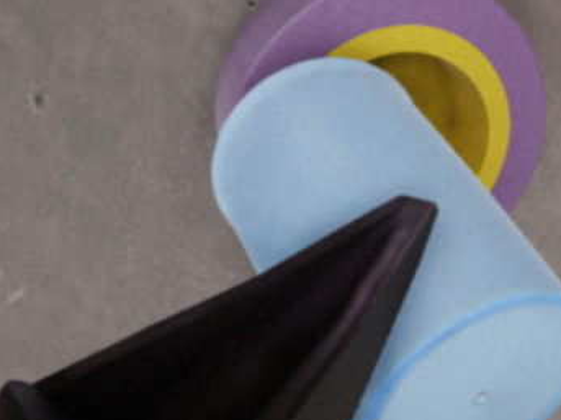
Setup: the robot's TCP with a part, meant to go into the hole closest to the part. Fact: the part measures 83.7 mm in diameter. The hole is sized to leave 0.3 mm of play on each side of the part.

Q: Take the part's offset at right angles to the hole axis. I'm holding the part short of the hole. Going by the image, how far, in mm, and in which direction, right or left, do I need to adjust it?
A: 34 mm, right
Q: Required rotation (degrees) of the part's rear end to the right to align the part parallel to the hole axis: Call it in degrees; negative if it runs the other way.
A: -4
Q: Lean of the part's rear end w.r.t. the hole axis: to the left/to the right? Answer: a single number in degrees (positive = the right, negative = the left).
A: 4
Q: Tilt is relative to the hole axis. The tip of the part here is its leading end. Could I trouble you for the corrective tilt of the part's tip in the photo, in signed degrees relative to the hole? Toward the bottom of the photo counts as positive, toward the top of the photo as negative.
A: +5°
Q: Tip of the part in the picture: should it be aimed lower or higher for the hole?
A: lower
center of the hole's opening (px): [398, 153]
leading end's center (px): [322, 162]
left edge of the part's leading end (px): [211, 179]
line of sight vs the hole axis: 32 degrees
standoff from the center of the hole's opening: 7 mm
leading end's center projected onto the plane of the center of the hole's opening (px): [318, 155]
